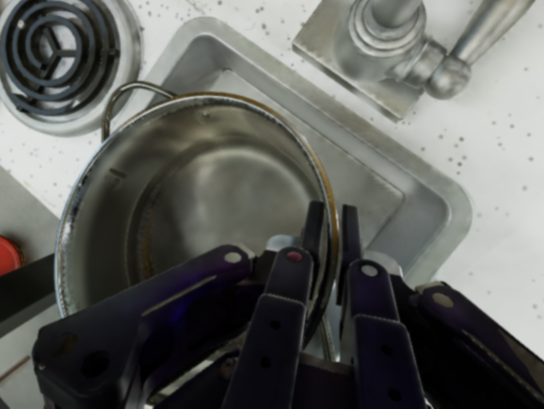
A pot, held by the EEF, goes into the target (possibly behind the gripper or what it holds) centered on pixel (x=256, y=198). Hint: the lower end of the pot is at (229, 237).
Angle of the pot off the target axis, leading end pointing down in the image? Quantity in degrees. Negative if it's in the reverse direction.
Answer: 20
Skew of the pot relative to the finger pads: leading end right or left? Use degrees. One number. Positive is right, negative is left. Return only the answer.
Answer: 5
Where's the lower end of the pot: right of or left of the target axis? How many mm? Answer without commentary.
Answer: 7.4 mm left
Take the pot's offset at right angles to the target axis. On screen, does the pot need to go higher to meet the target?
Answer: Yes
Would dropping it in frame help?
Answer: No
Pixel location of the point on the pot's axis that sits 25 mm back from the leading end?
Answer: (213, 233)
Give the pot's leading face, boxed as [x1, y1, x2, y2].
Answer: [151, 154, 318, 337]
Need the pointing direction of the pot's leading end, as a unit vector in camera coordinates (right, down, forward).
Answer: [0.26, 0.36, 0.90]
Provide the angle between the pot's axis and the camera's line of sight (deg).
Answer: 20
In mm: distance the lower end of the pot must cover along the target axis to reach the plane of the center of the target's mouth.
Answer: Unclear when looking along the axis: roughly 45 to 71 mm. A side view would settle it.
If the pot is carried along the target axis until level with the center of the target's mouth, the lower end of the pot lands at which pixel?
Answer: (246, 217)
